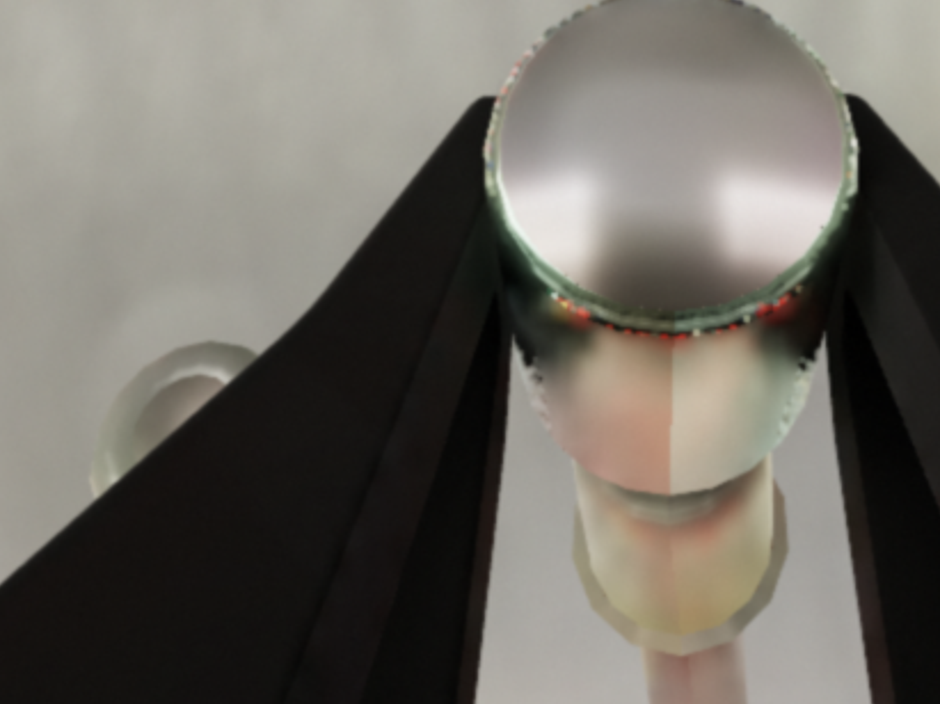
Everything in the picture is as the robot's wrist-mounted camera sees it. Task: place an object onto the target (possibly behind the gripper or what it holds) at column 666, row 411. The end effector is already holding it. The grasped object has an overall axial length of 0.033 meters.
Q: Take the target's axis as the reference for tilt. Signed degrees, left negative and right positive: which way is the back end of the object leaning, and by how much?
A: +2.6°
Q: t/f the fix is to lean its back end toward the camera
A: false
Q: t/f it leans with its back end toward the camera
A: true
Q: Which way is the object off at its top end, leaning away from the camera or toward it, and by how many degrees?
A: Toward the camera, 7.7°
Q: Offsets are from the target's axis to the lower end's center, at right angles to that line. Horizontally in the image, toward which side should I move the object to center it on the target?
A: The left.
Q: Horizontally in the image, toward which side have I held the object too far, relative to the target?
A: The right.
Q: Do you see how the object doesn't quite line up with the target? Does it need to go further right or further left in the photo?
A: It needs to go further left.
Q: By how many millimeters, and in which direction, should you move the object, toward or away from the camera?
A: 6.0 mm away from the camera
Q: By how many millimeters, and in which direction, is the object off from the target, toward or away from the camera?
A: 6.0 mm toward the camera
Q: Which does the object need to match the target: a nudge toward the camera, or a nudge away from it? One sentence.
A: It needs a nudge away from the camera.
